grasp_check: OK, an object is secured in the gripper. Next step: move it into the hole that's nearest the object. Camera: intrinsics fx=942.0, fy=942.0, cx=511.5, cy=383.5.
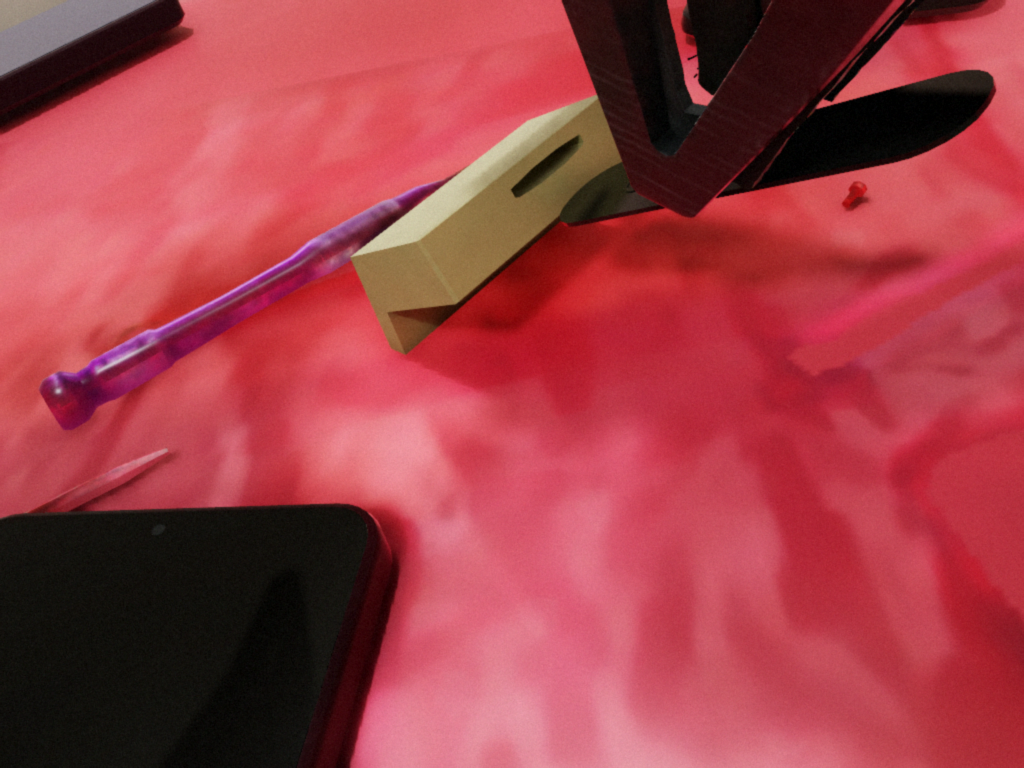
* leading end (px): (573, 199)
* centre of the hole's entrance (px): (548, 166)
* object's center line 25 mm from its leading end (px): (677, 175)
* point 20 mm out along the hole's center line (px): (625, 143)
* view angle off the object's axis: 41.0°
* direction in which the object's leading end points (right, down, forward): [-0.59, -0.01, 0.81]
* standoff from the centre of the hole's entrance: 2.3 mm
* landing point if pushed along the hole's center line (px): (565, 201)

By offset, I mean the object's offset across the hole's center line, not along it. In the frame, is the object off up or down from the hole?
down

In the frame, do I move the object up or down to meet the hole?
up

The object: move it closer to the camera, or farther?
Closer

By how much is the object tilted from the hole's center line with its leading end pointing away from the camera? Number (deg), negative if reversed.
-1.1

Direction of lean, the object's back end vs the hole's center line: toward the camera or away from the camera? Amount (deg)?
away, 1.1°
